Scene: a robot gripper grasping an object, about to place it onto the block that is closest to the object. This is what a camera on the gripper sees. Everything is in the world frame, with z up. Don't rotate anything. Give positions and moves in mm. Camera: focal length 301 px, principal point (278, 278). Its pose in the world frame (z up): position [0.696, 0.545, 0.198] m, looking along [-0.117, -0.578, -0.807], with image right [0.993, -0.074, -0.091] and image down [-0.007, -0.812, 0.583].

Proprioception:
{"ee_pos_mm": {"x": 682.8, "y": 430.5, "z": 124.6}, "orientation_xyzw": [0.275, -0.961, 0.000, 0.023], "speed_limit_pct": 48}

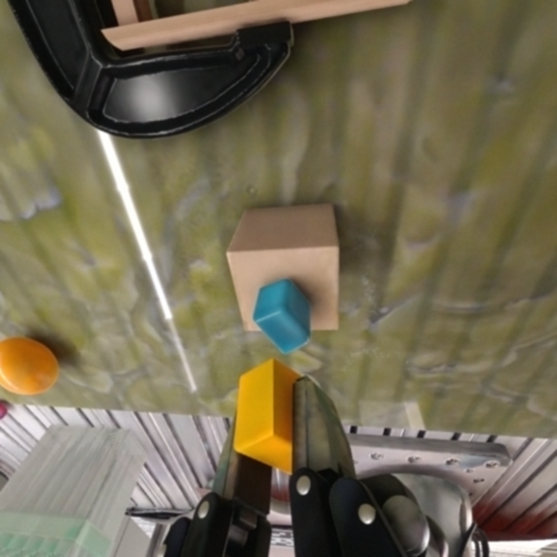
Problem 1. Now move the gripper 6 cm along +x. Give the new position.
{"x": 742.8, "y": 430.5, "z": 124.6}

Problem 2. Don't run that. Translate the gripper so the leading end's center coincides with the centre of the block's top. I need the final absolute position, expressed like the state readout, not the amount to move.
{"x": 681.5, "y": 431.6, "z": 97.0}
